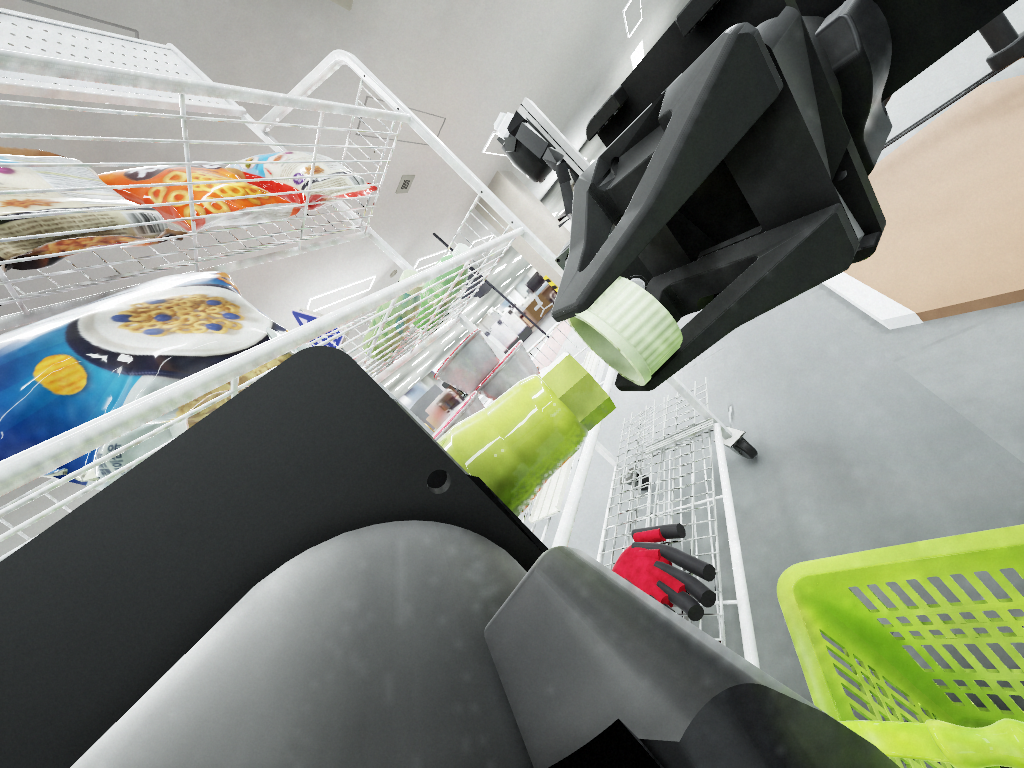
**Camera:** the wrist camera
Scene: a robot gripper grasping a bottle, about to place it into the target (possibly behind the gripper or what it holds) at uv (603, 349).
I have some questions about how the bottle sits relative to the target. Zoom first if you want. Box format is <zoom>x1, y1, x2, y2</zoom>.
<zoom>430, 310, 700, 580</zoom>
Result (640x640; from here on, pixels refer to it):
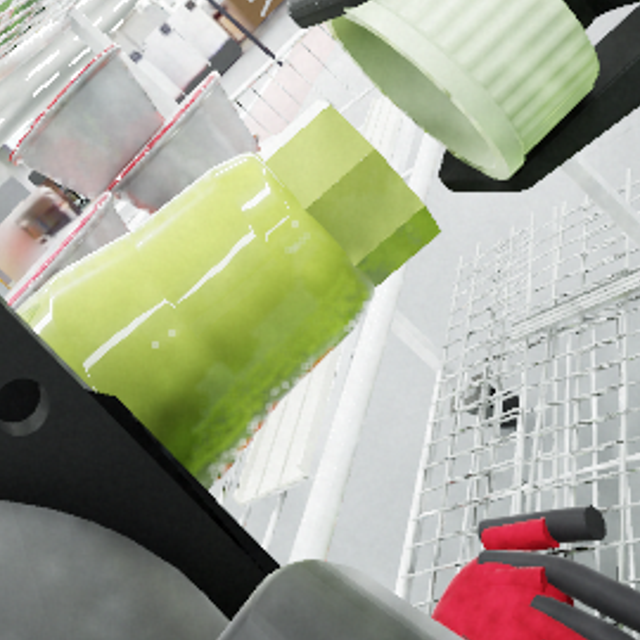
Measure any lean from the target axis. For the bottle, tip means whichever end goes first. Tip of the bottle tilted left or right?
Right
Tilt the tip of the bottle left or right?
Left
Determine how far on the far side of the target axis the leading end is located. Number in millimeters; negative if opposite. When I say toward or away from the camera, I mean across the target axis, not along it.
15
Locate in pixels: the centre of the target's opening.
[411, 92]
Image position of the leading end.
[378, 163]
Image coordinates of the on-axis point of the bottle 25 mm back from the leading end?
[253, 272]
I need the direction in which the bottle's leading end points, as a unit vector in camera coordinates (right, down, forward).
[0.74, -0.67, -0.10]
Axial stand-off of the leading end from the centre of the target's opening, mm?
8 mm
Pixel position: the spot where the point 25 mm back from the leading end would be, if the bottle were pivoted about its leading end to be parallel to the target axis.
[261, 282]
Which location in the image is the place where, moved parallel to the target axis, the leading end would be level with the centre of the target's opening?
[417, 123]
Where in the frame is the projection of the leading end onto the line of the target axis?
[366, 138]
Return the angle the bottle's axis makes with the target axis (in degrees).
4
